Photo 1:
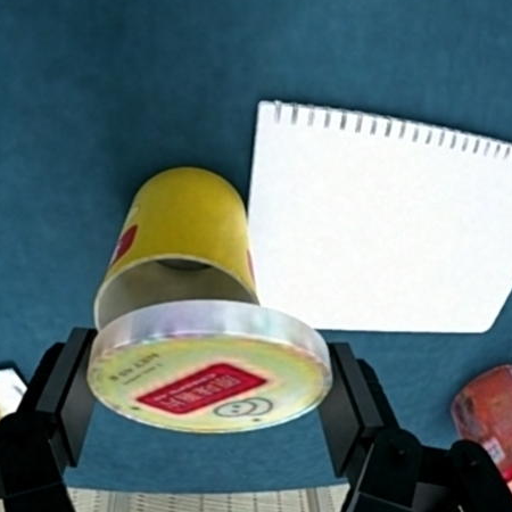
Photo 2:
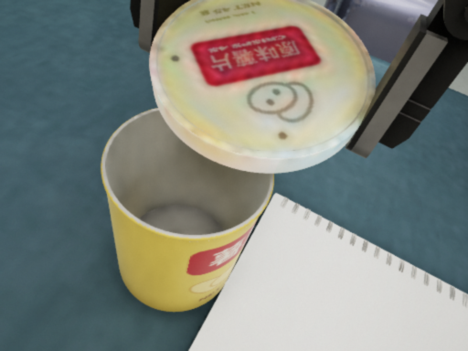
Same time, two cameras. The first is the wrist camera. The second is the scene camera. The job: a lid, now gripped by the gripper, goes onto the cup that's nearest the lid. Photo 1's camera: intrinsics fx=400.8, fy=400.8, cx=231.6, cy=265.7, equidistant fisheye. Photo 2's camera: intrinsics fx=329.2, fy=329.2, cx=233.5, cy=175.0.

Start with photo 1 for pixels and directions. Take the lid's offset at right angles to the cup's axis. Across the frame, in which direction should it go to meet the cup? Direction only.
left
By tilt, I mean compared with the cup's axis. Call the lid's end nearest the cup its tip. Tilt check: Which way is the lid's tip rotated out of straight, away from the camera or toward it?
The tip is rotated 14° toward the camera.
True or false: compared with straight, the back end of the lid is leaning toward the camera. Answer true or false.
false
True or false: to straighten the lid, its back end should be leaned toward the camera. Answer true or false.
true
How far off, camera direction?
17 mm too close to the camera.
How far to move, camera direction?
17 mm away from the camera.
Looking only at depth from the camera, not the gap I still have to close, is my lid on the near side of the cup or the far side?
It's on the near side.
